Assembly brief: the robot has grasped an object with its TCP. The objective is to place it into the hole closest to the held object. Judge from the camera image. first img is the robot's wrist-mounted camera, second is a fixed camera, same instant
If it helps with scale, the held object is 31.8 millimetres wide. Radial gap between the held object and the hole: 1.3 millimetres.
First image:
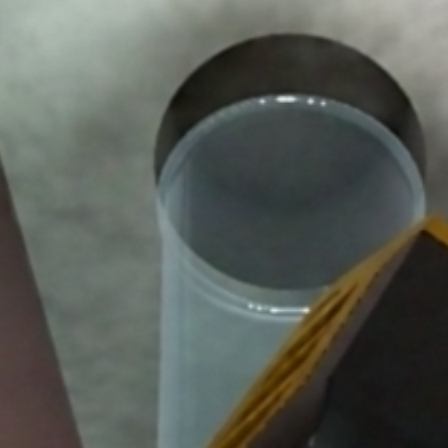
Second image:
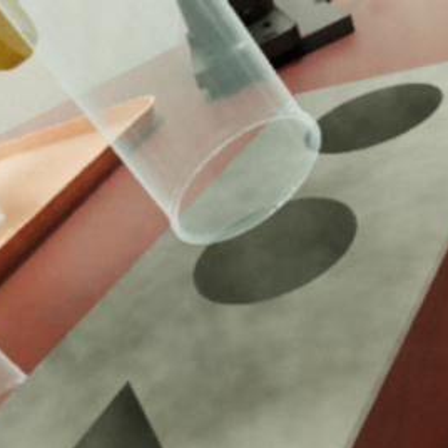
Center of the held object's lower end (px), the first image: (290, 206)
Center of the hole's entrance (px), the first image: (290, 164)
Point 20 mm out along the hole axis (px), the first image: (290, 221)
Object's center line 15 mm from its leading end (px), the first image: (287, 282)
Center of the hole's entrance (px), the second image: (270, 246)
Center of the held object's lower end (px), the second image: (242, 178)
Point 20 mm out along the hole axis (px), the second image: (232, 156)
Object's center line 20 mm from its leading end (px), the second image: (175, 88)
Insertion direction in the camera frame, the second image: [0.40, 0.72, 0.57]
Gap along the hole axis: 15.5 mm
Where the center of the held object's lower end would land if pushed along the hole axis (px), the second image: (271, 246)
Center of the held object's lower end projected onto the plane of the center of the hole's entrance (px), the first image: (290, 163)
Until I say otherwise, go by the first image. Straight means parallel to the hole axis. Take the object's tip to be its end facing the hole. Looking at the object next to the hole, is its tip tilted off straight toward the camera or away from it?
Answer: Its tip is tilted off toward the camera.
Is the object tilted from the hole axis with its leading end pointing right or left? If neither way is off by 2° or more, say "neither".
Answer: neither
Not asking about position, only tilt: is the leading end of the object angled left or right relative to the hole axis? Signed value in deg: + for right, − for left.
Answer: 1
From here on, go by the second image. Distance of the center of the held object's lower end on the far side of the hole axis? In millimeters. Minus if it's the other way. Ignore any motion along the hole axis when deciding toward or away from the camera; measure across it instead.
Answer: 0.1
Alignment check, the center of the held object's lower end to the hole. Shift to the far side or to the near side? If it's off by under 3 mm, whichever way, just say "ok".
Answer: ok
